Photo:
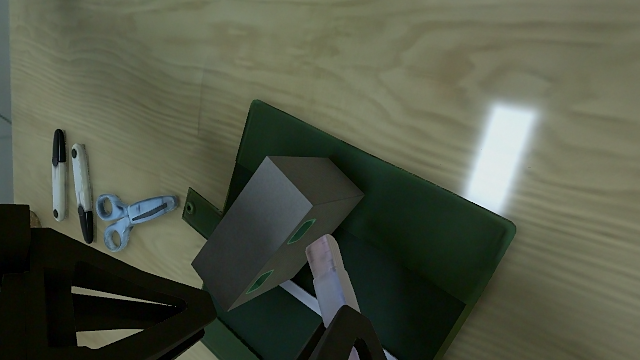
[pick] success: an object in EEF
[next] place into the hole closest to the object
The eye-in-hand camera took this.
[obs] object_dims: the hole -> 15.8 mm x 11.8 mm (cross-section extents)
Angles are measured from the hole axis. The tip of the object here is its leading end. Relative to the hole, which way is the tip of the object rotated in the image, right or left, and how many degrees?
Right, 22 degrees
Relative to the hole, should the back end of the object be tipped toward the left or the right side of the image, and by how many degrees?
Toward the right side, 22 degrees
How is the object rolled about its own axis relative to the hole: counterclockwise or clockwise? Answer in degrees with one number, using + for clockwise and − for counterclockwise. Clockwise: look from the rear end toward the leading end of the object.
9
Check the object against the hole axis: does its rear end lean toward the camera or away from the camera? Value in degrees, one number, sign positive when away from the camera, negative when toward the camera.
-23
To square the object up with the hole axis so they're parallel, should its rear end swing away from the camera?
yes
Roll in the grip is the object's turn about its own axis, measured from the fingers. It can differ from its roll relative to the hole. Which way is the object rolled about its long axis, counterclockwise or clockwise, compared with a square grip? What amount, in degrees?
clockwise, 14 degrees
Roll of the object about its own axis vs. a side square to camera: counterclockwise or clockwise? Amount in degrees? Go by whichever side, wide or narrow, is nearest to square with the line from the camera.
counterclockwise, 30 degrees
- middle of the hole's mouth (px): [301, 231]
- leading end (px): [319, 241]
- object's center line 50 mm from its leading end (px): [349, 340]
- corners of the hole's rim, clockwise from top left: [304, 222], [316, 219], [299, 239], [286, 244]
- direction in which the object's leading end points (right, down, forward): [-0.24, -0.71, 0.66]
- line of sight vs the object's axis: 58 degrees
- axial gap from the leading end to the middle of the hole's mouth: 10.0 mm
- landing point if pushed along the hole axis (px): [306, 227]
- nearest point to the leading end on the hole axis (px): [314, 245]
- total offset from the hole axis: 3.5 mm
